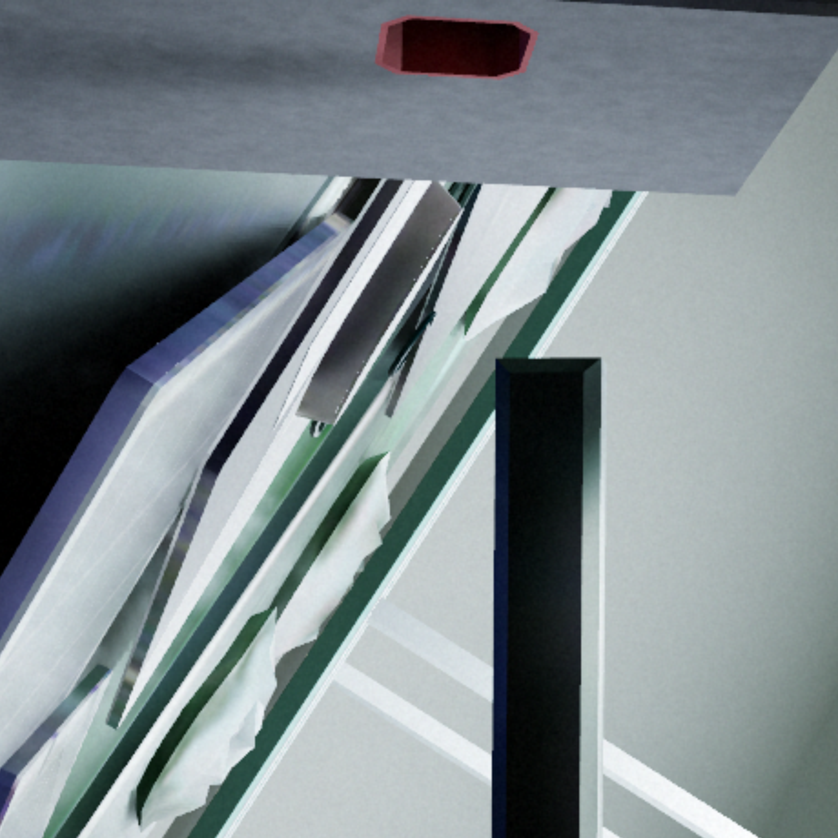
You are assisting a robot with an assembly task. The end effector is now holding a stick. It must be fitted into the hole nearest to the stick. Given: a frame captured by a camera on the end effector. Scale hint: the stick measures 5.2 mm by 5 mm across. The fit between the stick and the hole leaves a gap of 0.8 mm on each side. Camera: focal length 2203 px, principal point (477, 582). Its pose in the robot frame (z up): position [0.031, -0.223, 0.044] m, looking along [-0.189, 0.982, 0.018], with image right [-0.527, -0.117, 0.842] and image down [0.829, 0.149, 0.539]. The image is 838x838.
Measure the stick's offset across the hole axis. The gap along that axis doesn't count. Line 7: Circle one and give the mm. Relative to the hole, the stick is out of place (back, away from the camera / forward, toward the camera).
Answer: Back, away from the camera, 4.0 mm

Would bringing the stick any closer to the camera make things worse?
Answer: No

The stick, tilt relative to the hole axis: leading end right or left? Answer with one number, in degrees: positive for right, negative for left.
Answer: 0

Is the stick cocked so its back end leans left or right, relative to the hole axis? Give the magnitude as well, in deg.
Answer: 0°

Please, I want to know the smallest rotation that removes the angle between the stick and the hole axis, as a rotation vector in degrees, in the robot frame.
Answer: [4, 1, -7]

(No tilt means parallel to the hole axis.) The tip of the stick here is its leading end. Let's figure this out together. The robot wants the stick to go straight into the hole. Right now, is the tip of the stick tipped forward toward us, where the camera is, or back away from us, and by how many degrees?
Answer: Forward toward us, 9 degrees.

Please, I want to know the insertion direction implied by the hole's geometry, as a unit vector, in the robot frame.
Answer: [-0.85, 0.00, -0.52]

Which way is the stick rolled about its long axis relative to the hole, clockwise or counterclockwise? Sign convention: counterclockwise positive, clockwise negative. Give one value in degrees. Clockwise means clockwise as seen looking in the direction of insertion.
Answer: 14

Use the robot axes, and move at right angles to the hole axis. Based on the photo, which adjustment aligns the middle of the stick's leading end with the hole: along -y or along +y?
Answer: -y

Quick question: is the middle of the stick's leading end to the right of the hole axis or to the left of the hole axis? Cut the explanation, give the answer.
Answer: right

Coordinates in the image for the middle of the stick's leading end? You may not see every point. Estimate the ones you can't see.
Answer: (551, 361)

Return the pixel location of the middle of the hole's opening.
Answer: (455, 48)

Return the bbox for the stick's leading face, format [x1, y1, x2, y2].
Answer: [493, 355, 607, 366]

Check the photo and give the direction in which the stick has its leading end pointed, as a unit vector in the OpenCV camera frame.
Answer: [0.01, -1.00, 0.00]

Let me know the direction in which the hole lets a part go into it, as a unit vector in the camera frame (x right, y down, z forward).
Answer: [0.01, -0.99, 0.15]

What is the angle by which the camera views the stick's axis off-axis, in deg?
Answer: 84

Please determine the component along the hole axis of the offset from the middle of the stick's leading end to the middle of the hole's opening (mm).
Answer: 14.7

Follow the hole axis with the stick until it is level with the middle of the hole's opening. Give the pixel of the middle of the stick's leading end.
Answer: (554, 80)

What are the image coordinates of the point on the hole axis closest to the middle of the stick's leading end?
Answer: (450, 339)
